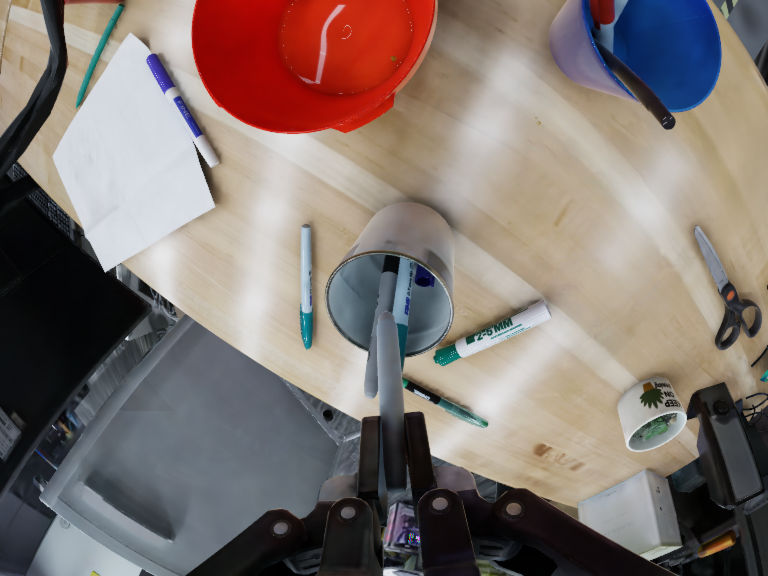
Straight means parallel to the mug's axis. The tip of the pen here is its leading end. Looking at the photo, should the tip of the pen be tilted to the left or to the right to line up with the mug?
To the right.
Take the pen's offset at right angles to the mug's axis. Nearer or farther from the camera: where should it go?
farther
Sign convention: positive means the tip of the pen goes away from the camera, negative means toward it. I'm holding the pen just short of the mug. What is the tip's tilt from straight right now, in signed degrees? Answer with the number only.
5
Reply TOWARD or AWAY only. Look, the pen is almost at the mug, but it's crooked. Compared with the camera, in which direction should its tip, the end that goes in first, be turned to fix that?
TOWARD
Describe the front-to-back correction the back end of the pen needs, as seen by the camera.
Leaning away from the camera
